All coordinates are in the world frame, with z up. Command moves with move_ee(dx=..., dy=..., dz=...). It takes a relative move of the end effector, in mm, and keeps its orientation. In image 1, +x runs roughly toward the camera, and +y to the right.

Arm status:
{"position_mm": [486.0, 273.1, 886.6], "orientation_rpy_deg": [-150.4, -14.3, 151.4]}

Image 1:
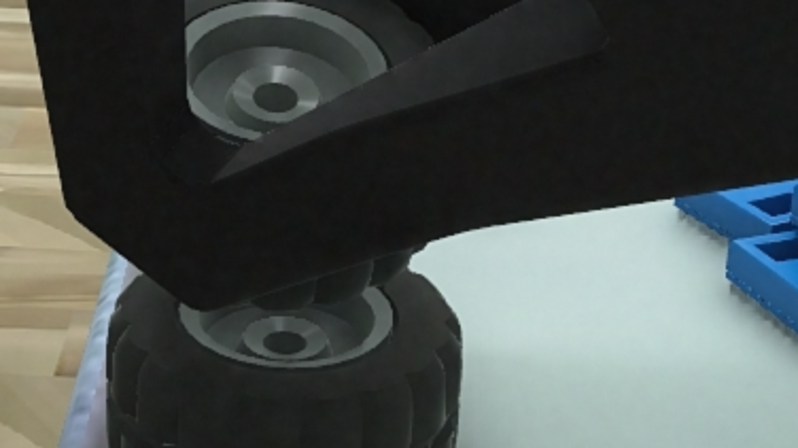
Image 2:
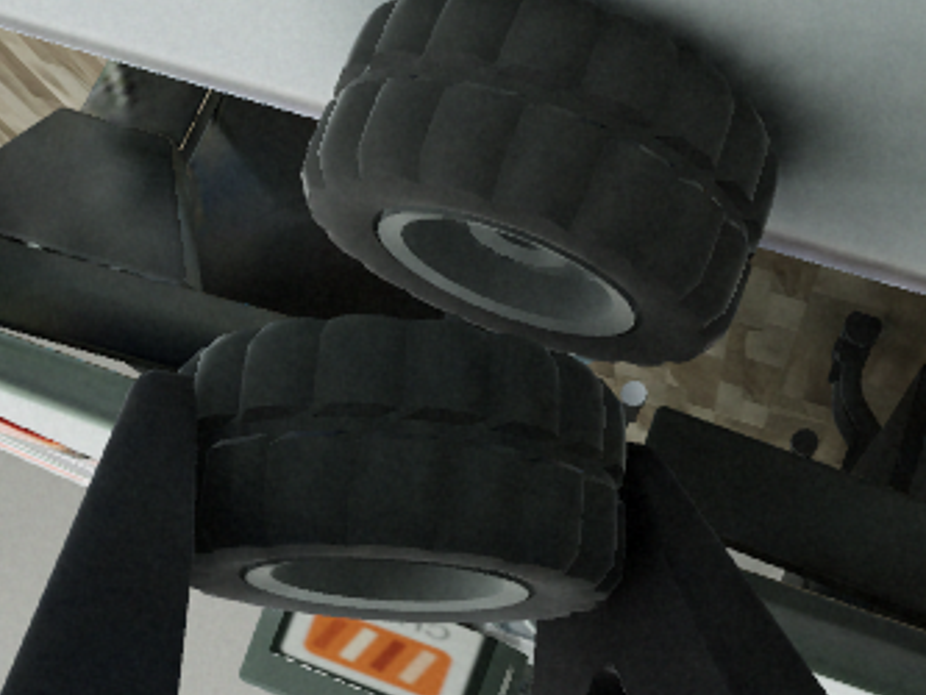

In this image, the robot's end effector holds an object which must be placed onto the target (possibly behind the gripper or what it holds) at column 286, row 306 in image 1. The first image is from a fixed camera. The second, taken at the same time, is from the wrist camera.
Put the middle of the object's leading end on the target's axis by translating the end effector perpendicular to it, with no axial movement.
move_ee(dx=4.5, dy=2.2, dz=0.0)
